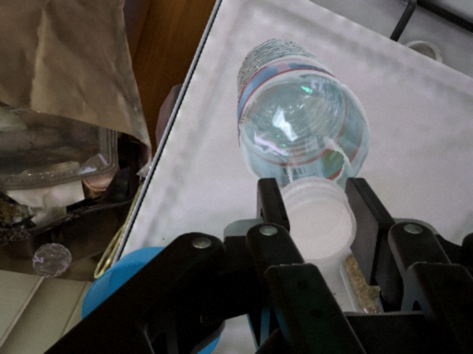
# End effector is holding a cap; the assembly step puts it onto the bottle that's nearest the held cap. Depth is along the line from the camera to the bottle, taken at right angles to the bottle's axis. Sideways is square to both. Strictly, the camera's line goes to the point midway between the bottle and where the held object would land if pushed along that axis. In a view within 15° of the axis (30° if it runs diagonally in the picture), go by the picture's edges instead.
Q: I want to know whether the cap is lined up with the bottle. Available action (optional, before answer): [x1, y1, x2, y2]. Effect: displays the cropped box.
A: [240, 140, 400, 300]
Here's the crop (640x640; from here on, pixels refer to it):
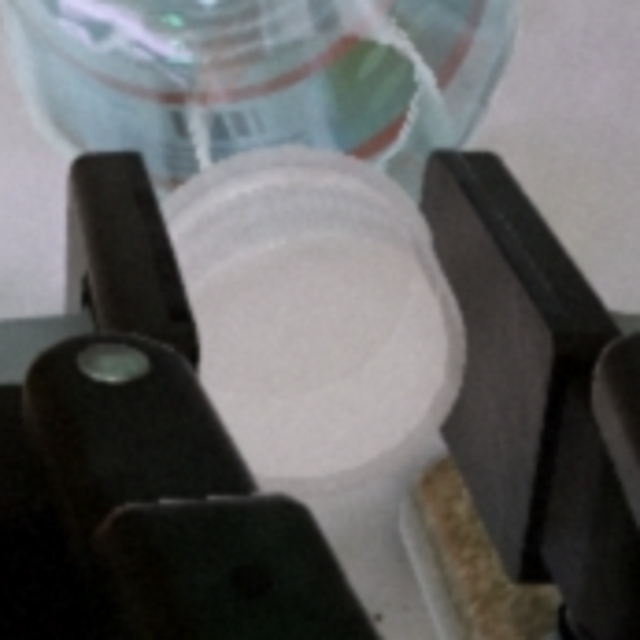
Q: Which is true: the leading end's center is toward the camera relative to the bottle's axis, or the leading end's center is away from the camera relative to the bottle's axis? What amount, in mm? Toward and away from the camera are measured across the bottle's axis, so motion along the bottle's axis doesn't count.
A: 2.9 mm away
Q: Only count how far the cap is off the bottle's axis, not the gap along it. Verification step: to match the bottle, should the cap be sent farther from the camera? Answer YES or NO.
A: NO
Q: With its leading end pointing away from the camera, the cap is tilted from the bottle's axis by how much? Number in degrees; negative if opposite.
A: -2
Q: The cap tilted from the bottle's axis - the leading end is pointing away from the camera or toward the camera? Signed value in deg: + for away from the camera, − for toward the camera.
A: -2
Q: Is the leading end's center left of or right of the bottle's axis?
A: Left
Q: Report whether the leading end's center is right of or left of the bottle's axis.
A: Left
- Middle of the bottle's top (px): [329, 153]
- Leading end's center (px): [280, 286]
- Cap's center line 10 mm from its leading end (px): [299, 343]
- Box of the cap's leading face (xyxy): [125, 144, 435, 418]
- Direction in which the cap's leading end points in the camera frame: [-0.02, -0.42, 0.91]
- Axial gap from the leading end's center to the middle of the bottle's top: 16.4 mm
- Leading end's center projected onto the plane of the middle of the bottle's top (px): [253, 211]
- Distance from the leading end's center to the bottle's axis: 9.5 mm
